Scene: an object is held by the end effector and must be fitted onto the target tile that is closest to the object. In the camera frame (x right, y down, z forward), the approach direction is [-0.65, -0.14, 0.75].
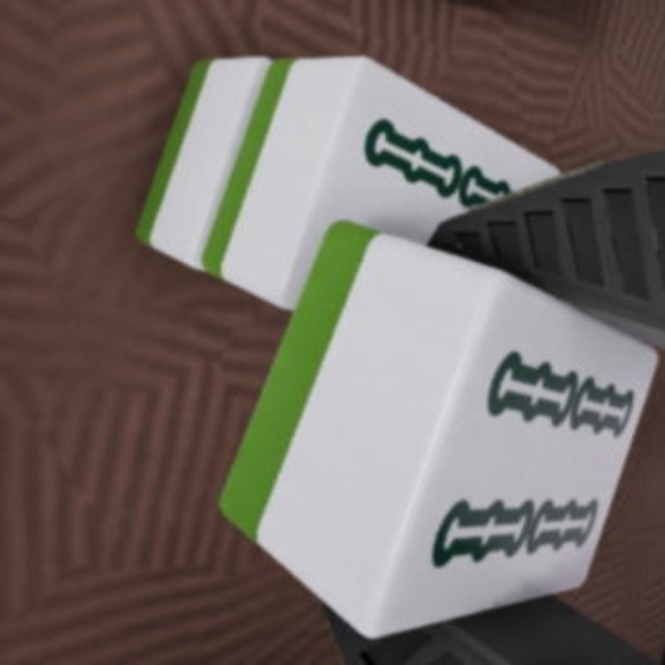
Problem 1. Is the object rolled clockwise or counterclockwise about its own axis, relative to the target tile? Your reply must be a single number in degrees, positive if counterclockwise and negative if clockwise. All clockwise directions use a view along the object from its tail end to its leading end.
-2.9

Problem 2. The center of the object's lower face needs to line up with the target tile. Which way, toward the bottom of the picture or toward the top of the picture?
Up

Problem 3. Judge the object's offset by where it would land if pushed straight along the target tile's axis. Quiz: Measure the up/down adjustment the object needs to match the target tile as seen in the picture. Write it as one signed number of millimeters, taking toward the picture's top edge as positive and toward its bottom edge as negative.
+23.8 mm

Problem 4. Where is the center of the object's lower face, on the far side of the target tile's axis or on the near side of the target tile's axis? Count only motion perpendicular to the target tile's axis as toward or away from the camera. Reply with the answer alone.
Near side

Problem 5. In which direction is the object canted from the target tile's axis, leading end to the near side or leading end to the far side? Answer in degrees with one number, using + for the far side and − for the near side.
-8.5

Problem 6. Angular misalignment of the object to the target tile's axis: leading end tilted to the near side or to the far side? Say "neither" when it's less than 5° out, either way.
Near side

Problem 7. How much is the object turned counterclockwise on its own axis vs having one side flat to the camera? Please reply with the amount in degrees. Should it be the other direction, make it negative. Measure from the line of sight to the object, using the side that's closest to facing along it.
9.2

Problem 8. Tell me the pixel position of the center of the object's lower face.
[399, 384]

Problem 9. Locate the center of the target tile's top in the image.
[445, 228]

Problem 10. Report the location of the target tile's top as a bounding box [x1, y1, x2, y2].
[273, 48, 568, 364]

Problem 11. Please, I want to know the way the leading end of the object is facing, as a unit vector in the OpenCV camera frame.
[-0.73, -0.21, 0.65]

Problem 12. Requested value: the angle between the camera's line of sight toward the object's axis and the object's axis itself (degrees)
53.6°

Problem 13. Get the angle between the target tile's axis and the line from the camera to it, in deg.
44.3°

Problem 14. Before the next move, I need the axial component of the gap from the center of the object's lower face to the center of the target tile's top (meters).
0.0053 m

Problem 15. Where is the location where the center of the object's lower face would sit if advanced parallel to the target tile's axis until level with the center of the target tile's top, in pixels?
[376, 372]

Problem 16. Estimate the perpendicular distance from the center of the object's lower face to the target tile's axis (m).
0.0240 m
